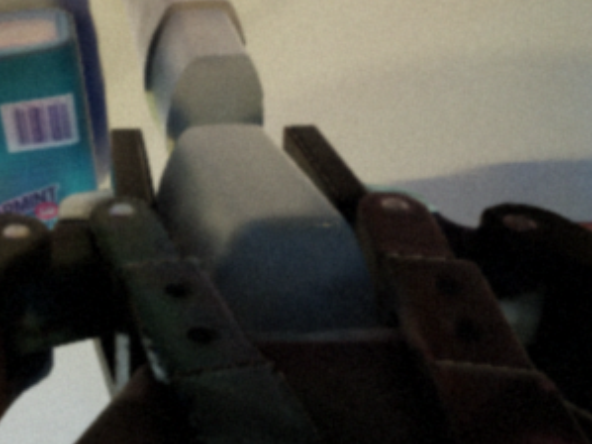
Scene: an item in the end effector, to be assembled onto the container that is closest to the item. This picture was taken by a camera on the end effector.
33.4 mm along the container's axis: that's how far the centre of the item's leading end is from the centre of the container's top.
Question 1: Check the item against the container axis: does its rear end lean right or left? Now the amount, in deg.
Right, 6 degrees
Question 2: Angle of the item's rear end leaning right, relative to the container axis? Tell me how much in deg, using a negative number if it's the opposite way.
+6
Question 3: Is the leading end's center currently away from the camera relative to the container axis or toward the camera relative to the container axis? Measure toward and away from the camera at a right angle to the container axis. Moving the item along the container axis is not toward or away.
Away
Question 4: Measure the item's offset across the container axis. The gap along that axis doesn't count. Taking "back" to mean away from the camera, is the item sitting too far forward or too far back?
too far back
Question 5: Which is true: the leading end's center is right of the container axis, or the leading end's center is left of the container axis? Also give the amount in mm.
Left, 6.2 mm
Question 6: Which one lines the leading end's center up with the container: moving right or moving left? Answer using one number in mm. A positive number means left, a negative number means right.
-6.2
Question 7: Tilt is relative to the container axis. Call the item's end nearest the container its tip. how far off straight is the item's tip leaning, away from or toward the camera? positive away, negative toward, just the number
+15°
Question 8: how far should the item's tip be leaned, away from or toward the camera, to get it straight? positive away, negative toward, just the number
-15°
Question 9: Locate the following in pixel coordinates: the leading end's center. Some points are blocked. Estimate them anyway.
[220, 226]
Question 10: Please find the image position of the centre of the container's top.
[215, 125]
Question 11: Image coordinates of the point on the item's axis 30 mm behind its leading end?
[261, 306]
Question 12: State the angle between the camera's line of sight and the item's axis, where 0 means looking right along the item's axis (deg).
29 degrees
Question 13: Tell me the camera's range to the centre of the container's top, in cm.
17.9 cm
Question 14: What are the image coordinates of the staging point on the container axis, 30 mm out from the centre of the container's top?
[243, 203]
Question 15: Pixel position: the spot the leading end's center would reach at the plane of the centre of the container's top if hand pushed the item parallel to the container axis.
[192, 136]
